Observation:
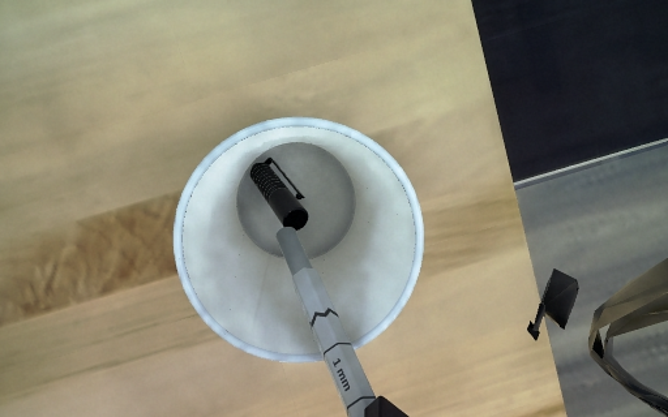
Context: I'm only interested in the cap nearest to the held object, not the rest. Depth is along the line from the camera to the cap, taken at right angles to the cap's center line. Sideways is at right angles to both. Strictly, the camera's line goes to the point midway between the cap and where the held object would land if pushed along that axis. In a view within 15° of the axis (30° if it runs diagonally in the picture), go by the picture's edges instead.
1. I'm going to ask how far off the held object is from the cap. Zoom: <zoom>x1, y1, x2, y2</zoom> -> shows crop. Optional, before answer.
<zoom>210, 150, 350, 290</zoom>
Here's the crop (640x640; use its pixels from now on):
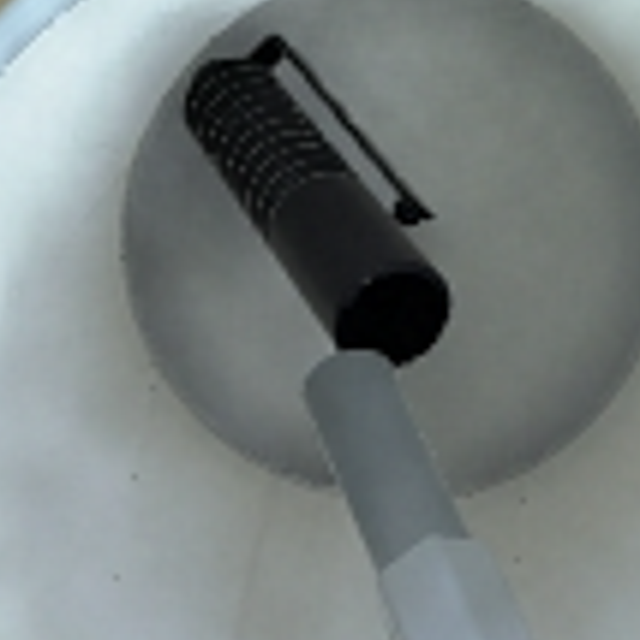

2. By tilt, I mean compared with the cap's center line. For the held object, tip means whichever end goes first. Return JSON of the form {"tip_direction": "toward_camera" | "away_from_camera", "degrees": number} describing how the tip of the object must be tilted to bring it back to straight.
{"tip_direction": "away_from_camera", "degrees": 3}

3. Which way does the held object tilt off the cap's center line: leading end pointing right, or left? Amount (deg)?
right, 8 degrees

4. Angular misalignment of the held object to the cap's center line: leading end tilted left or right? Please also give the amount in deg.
right, 8 degrees
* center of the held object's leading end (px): [347, 385]
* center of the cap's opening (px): [394, 318]
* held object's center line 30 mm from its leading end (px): [446, 607]
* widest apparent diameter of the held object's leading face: 95 px
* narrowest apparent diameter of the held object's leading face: 67 px
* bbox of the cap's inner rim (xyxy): [343, 272, 444, 363]
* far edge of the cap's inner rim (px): [417, 351]
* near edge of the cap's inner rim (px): [370, 284]
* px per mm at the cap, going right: 10.4
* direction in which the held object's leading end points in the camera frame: [-0.34, -0.61, 0.72]
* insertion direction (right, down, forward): [-0.44, -0.51, 0.74]
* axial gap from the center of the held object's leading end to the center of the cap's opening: 5 mm
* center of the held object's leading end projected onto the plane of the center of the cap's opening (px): [326, 354]
